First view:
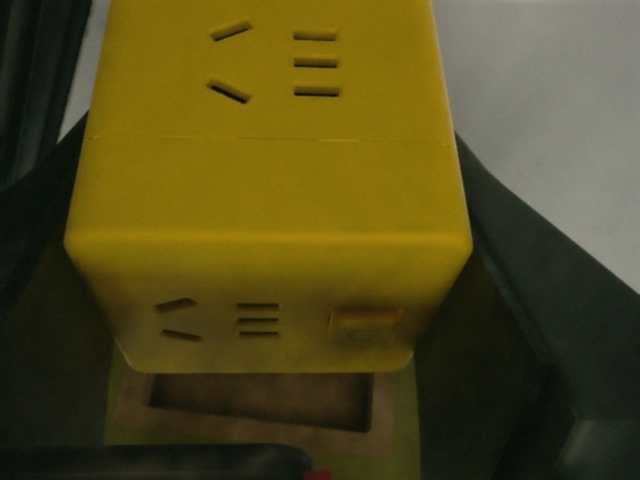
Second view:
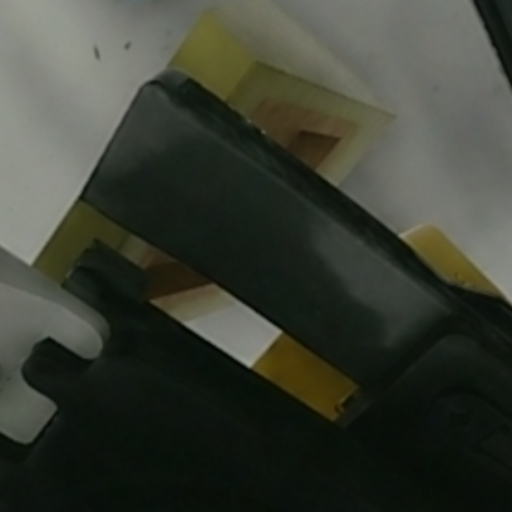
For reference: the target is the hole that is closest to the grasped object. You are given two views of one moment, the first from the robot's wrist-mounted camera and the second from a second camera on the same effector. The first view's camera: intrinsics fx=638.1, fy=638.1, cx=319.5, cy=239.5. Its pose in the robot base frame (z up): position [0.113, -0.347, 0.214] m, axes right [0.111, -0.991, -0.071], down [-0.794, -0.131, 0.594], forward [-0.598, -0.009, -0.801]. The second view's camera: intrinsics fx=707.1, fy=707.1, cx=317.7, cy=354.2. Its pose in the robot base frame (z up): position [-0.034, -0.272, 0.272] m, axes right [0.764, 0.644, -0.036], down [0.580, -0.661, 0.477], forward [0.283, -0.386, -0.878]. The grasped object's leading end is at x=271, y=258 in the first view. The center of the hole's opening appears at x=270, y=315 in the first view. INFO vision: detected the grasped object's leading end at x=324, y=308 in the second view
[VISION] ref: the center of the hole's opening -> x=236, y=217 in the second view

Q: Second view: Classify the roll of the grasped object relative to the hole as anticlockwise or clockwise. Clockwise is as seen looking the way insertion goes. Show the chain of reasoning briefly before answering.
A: Across its leading end, its midline runs from x=267, y=370 to x=390, y=235
Matched to the hole, that would run from x=262, y=374 to x=394, y=234
So it's rolled about 7° anticlockwise
=> Anticlockwise
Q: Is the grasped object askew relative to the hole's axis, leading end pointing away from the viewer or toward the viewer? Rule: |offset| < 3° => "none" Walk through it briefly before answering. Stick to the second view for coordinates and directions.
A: If it were straight, the grasped object would be seen about 83° from end-on
It's seen about 83° from end-on
Its rear end leans 83 - 83 = 0°
=> none
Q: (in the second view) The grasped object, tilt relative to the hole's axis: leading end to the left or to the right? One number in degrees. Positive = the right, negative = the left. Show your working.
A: Leading end at x=324, y=308
10 mm back along its center line: x=349, y=334
If it were straight, that would be at x=349, y=334
The difference has a component of 0.0 px to the right
At about 3.63 px/mm, that's 0.0 / 3.63 = 0.0 mm
Its rear end leans asin(0.0 / 10) = 0° that way
=> 0
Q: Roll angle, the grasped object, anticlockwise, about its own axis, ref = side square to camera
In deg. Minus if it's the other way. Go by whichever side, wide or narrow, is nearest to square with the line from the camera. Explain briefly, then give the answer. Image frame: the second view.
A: Across its leading end, its midline runs from x=267, y=370 to x=390, y=235
Square to the camera, that would run from x=251, y=378 to x=398, y=236
So it's rolled about 28° anticlockwise
=> 28
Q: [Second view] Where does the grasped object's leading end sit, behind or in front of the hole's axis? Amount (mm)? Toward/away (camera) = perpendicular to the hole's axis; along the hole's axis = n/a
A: In front, 0.3 mm
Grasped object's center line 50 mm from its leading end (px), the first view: x=274, y=122
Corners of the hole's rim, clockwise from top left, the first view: x=185, y=214, x=382, y=238, x=370, y=433, x=138, y=405
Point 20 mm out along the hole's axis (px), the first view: x=271, y=285
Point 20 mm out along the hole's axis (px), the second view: x=285, y=267
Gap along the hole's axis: 35.8 mm
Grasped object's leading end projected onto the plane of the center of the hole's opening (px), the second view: x=236, y=217
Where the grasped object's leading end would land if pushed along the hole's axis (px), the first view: x=270, y=316
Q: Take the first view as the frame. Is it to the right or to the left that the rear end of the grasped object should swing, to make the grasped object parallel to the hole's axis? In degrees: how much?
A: 0°
